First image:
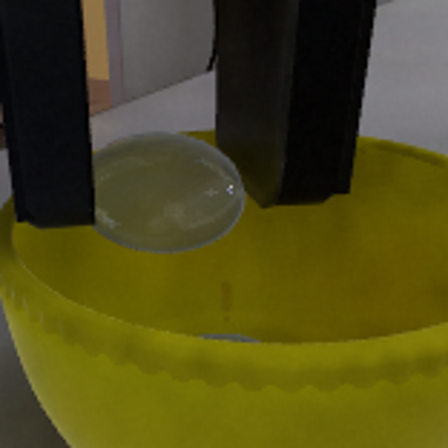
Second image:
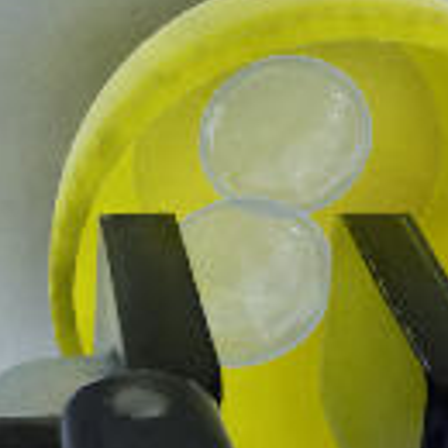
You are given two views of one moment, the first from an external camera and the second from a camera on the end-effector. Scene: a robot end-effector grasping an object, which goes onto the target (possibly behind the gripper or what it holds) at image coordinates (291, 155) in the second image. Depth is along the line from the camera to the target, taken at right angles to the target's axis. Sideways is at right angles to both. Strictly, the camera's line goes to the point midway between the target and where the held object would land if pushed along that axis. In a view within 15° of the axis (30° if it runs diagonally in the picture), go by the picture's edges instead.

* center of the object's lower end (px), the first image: x=157, y=209
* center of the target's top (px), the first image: x=224, y=354
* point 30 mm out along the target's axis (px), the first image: x=231, y=146
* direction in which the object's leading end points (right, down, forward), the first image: [0.02, 0.76, 0.64]
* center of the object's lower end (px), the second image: x=236, y=268
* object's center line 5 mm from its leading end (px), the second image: x=243, y=298
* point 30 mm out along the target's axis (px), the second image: x=336, y=276
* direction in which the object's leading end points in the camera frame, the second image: [-0.02, -0.65, 0.76]
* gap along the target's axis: 24 mm
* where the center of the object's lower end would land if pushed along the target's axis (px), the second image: x=210, y=172
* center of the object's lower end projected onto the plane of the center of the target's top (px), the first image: x=163, y=371
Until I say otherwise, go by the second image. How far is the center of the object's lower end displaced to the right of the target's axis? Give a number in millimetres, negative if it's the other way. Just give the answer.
-9
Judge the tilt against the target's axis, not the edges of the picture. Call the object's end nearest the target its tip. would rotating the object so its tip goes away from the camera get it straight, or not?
yes
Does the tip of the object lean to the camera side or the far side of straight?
It leans to the camera side, by 10°.
